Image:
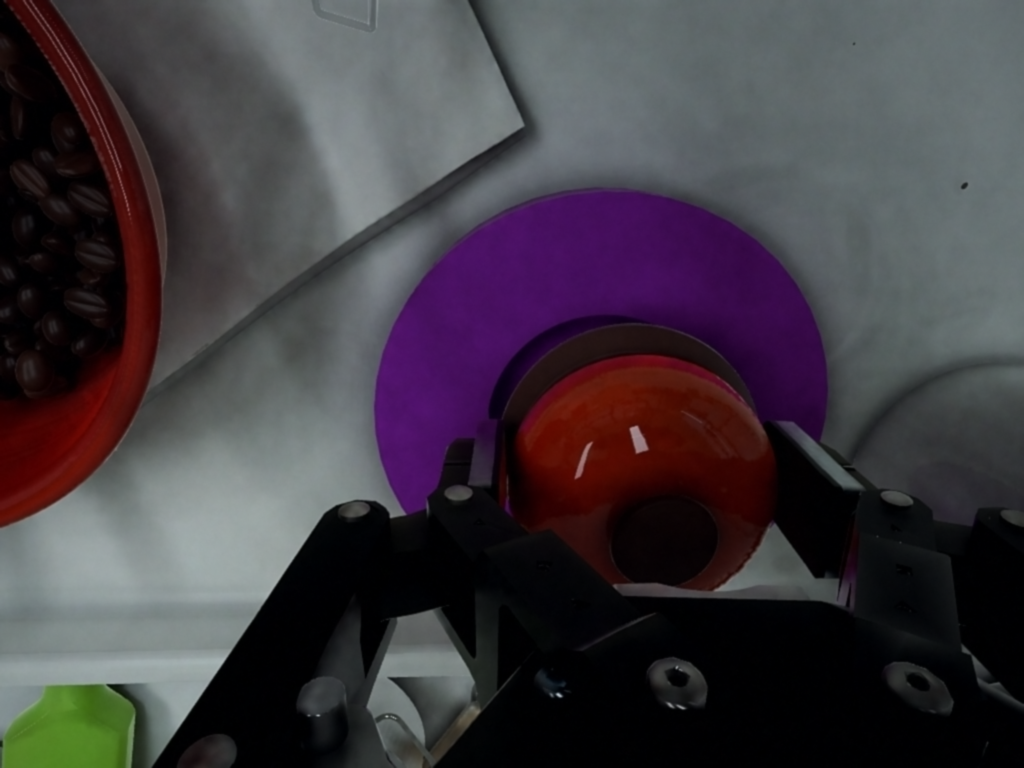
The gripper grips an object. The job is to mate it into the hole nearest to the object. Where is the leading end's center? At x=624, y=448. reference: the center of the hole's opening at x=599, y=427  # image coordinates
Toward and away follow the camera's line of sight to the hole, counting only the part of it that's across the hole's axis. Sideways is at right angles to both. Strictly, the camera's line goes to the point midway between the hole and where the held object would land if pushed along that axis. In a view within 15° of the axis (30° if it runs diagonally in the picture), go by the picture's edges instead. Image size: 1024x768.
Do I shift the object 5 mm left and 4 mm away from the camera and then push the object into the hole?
Yes. It's already straight, so go ahead.
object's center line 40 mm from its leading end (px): x=658, y=532
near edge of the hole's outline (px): x=562, y=322
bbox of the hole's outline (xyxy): [487, 315, 715, 524]
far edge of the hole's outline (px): x=632, y=519
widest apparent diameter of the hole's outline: 230 px
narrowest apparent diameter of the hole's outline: 207 px
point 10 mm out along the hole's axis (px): x=604, y=441
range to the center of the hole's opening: 19.6 cm
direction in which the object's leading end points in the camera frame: [-0.01, -0.35, 0.94]
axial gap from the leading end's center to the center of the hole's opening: 25 mm
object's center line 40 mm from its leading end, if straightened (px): x=656, y=534
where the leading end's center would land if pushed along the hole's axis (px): x=610, y=411
